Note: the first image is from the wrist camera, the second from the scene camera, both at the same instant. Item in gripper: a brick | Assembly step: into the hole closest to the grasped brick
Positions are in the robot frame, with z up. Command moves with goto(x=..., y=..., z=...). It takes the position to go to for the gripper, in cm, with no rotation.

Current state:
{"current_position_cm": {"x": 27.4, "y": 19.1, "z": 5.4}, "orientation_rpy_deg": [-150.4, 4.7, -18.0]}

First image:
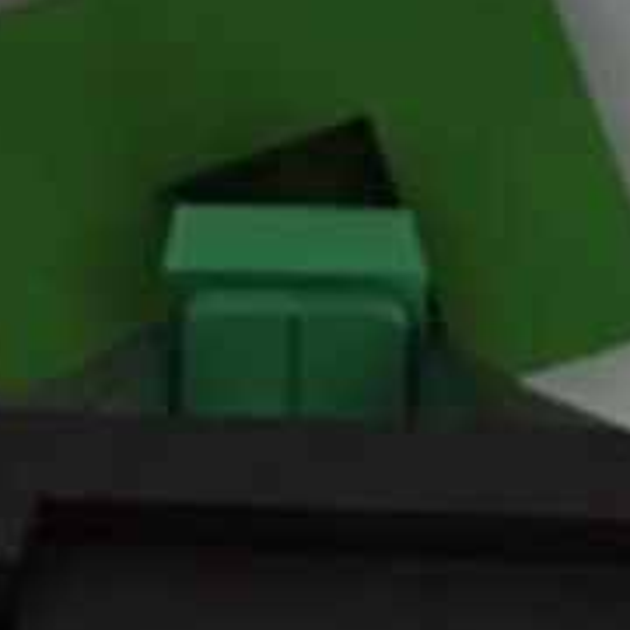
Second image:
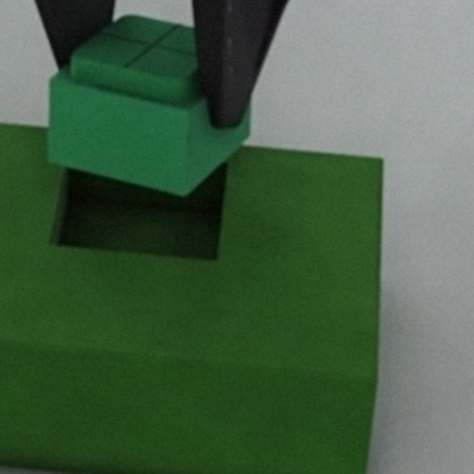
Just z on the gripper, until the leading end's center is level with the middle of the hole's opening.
goto(x=27.4, y=19.1, z=4.2)

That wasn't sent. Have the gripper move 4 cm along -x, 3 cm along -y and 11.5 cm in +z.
goto(x=23.4, y=16.1, z=16.9)

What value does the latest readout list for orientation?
[-150.4, 4.7, -18.0]
